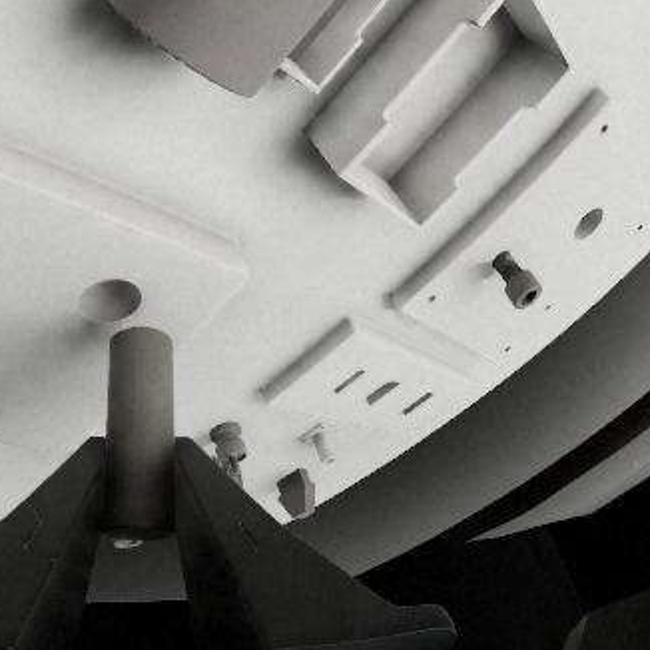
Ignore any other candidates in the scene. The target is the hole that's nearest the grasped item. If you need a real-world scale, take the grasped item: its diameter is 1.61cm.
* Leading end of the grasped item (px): [141, 342]
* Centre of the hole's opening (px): [109, 302]
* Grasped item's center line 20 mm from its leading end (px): [140, 414]
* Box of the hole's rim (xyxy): [78, 280, 140, 322]
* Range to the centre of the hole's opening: 14.9 cm
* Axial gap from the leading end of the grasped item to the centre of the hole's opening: 12 mm
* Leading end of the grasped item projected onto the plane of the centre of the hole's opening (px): [132, 306]
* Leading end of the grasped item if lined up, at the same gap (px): [117, 338]

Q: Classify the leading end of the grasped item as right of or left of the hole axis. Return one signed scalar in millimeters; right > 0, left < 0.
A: 6

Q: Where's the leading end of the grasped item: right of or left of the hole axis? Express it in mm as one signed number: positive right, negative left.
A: 6

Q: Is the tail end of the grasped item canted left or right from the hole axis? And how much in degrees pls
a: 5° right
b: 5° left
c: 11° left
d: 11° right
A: c

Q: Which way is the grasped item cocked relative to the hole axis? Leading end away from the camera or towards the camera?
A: Towards

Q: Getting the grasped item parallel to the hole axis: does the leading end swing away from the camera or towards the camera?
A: Away

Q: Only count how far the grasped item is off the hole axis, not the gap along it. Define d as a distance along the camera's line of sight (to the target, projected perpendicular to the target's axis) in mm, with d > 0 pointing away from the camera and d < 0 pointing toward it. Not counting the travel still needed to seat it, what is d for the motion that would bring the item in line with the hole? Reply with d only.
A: -4

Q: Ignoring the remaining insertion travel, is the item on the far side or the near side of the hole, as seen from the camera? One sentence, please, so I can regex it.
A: It is on the far side.
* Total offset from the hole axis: 7 mm
